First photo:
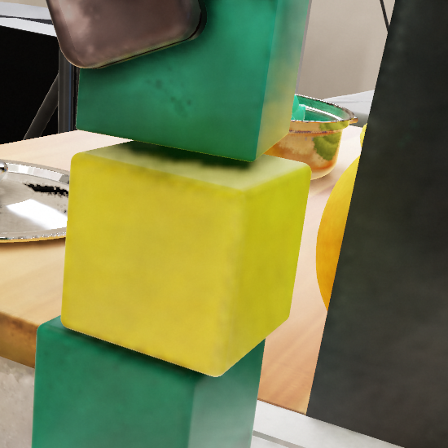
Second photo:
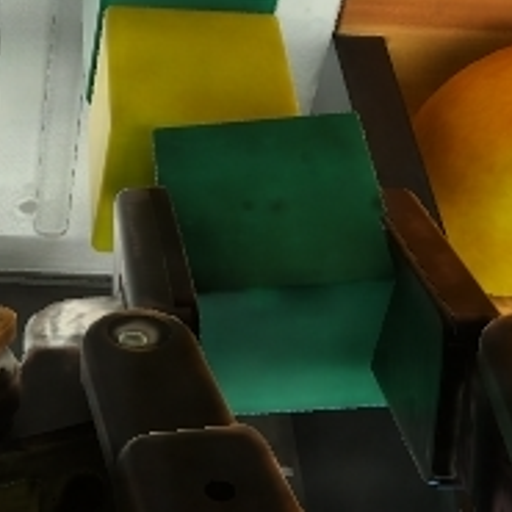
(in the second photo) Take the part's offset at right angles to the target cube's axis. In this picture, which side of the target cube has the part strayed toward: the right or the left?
It has strayed toward the right.

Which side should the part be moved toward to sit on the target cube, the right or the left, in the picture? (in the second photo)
left

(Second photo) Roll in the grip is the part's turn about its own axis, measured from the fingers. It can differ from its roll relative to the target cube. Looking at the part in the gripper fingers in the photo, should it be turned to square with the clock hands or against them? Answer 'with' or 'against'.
with

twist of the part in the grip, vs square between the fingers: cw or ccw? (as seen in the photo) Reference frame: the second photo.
ccw

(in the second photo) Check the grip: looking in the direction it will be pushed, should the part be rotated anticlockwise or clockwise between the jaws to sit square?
It should be rotated clockwise between the jaws.

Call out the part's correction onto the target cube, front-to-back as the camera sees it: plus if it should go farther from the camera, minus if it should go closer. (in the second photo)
+3.9 mm

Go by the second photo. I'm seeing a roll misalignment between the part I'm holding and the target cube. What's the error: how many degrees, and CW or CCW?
11.3° CCW

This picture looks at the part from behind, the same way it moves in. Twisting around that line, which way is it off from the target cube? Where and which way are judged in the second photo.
Counterclockwise.

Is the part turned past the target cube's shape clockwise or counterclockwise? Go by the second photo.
counterclockwise
